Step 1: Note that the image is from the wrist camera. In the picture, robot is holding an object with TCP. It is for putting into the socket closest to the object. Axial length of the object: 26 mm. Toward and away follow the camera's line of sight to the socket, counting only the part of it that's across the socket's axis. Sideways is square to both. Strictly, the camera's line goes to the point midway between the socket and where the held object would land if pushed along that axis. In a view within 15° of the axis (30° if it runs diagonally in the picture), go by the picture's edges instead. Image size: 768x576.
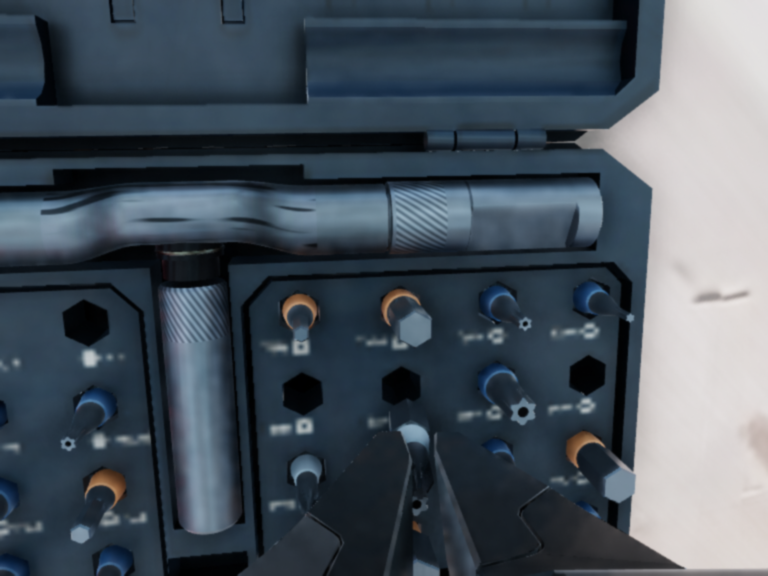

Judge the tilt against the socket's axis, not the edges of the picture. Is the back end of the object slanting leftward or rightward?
It slants leftward.
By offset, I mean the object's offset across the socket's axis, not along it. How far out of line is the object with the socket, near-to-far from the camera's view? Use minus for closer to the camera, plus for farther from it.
+4.2 mm
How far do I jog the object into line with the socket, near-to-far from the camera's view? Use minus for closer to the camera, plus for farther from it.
-4.2 mm
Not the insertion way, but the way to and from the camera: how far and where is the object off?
4.2 mm too far from the camera
